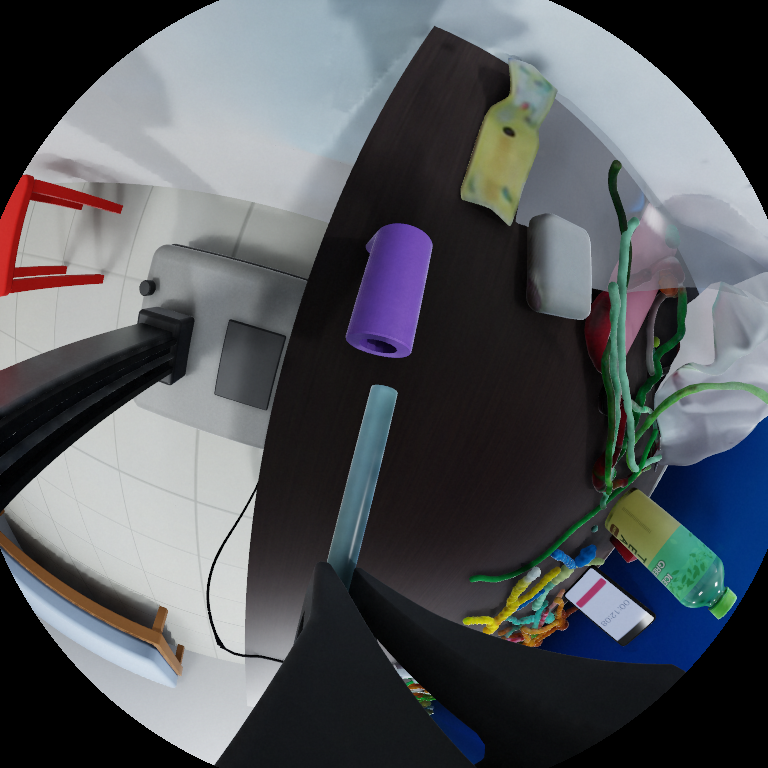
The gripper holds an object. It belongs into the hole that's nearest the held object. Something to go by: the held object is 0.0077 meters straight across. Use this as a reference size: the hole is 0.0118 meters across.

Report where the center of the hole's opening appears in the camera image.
(377, 346)

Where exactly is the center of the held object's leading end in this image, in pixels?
(384, 390)

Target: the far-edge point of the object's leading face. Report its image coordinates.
(383, 393)

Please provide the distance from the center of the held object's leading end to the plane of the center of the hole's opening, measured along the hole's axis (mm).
12.7 mm

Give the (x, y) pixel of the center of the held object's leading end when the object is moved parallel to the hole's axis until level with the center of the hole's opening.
(393, 348)

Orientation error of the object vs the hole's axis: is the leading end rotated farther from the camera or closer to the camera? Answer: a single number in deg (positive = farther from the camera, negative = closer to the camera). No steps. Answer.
9

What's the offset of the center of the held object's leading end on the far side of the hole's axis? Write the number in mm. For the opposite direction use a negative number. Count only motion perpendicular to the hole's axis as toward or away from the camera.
-2.0

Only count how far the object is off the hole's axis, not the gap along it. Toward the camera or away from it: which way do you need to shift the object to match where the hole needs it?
Away

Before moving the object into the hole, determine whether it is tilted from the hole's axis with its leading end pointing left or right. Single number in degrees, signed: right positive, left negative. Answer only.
1

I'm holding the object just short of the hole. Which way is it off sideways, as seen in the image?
Right.
